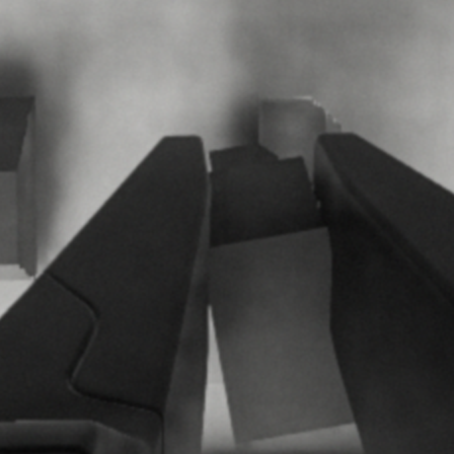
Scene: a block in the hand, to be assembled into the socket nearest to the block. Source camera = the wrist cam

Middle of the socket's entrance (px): (298, 173)
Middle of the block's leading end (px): (252, 209)
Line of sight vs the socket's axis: 14°
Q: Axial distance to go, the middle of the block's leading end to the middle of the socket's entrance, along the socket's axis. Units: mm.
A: Unclear from nearly end-on: roughly 0 to 11 mm. A look from the side would settle it.
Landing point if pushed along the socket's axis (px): (250, 204)
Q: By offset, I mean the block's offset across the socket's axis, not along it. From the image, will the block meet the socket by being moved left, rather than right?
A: No
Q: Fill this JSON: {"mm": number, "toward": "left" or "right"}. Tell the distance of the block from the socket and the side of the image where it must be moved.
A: {"mm": 6.0, "toward": "right"}
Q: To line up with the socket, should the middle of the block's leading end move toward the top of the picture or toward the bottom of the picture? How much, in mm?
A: Up, 3.7 mm
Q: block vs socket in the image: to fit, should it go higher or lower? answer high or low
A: high
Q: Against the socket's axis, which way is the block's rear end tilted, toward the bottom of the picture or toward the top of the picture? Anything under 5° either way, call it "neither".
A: Down
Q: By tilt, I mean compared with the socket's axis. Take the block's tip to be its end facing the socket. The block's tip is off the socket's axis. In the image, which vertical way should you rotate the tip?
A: Down
